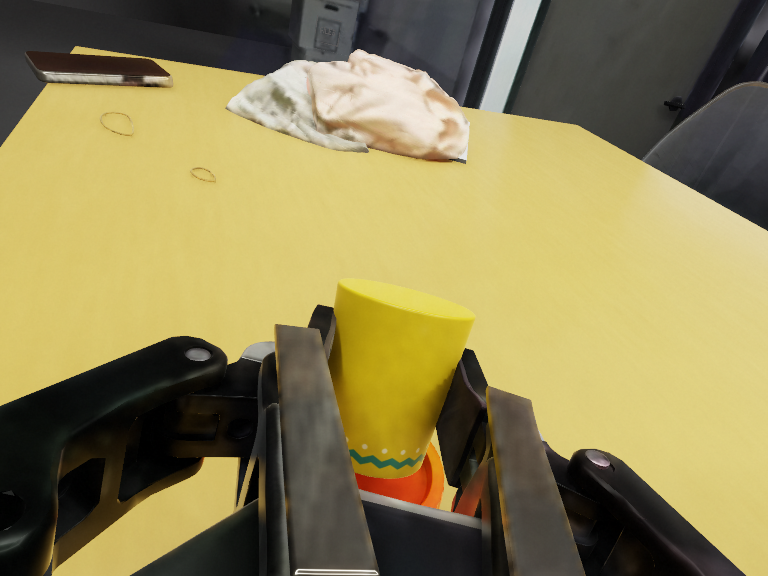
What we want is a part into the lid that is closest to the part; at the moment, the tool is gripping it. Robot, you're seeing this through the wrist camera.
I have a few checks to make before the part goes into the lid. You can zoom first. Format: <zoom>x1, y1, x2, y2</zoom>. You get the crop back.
<zoom>150, 206, 520, 576</zoom>
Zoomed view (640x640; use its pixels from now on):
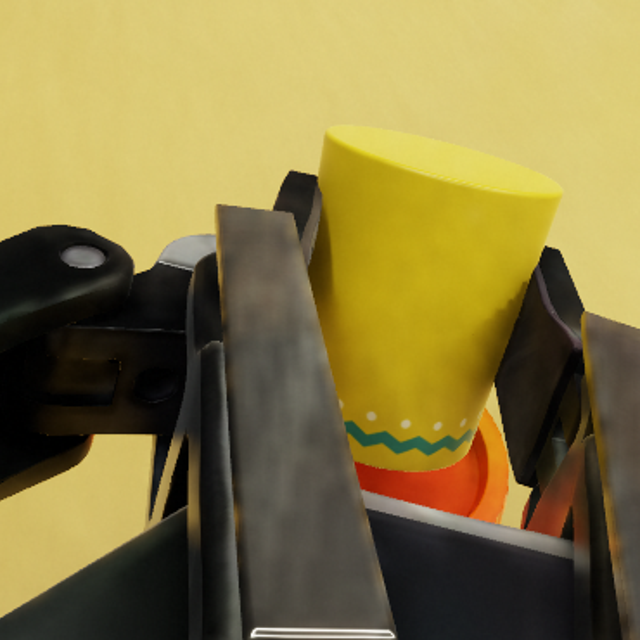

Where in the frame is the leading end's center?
[377, 418]

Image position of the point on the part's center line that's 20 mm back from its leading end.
[403, 314]

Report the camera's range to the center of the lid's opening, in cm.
17.4 cm

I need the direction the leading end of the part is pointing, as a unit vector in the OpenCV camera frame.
[-0.24, 0.96, 0.13]

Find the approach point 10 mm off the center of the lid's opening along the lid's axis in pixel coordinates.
[401, 412]

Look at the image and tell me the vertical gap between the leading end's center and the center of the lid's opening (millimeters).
13.9

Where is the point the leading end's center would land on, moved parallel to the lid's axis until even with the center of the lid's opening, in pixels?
[362, 465]

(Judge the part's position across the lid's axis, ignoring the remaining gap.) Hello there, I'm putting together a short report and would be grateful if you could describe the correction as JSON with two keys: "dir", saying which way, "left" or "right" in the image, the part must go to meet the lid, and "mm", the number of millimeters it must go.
{"dir": "right", "mm": 4.0}

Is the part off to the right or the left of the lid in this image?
The left

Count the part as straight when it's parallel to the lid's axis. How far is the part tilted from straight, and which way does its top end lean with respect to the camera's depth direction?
25.2 degrees, top end away from the camera

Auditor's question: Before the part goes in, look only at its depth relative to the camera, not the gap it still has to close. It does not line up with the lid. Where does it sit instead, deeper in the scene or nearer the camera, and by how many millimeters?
Nearer the camera, 6.3 mm

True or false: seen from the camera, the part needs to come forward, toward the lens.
False
